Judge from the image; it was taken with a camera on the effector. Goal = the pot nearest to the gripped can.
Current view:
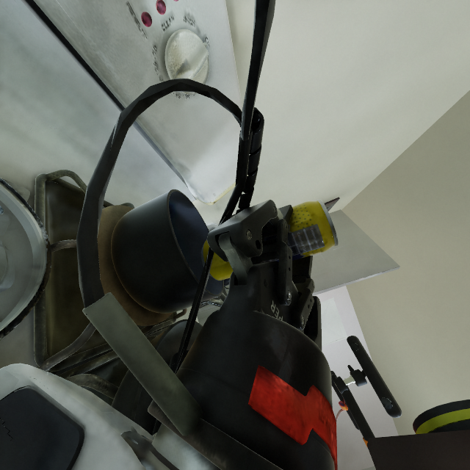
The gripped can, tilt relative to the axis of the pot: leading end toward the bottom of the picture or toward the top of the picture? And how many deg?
3° up
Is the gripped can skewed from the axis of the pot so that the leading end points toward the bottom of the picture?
No
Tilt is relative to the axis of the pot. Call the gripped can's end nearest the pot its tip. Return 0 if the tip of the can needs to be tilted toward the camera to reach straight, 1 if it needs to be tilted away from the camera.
0
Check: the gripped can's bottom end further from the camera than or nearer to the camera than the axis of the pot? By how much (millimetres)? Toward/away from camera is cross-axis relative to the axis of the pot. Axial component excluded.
Can't tell exactly from this view: somewhere between 35.0 mm nearer and 13.0 mm nearer. I'd look again from closer, or from another side.
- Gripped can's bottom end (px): (211, 260)
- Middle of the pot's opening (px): (201, 241)
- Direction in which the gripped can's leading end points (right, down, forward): [-0.88, 0.33, 0.35]
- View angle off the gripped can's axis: 60°
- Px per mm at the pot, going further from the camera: 0.2
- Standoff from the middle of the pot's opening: 10.6 mm
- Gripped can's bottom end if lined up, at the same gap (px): (207, 238)
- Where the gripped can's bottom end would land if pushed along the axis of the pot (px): (204, 263)
